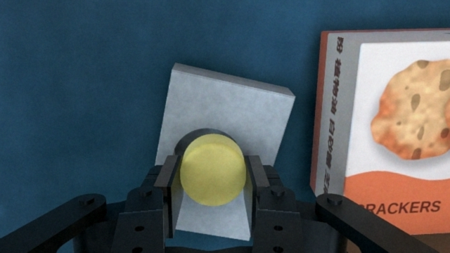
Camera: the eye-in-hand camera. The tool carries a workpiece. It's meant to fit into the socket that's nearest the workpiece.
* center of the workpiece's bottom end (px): [213, 163]
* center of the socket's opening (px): [207, 160]
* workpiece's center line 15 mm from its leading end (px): [213, 174]
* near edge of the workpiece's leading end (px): [213, 133]
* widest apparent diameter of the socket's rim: 69 px
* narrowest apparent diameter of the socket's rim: 61 px
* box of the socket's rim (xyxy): [172, 128, 241, 189]
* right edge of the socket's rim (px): [241, 159]
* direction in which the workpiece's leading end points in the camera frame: [-0.03, -0.21, 0.98]
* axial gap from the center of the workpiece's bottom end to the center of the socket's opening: 5.6 mm
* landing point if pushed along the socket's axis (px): [213, 158]
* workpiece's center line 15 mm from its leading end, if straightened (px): [213, 179]
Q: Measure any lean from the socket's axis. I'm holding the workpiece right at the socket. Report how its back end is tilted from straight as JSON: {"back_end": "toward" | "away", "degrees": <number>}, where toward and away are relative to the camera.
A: {"back_end": "toward", "degrees": 9}
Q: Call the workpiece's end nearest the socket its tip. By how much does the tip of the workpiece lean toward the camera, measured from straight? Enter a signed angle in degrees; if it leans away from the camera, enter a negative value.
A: -9°
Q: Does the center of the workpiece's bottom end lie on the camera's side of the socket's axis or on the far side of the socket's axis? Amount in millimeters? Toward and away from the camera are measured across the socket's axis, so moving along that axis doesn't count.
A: camera's side, 0.8 mm
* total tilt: 10°
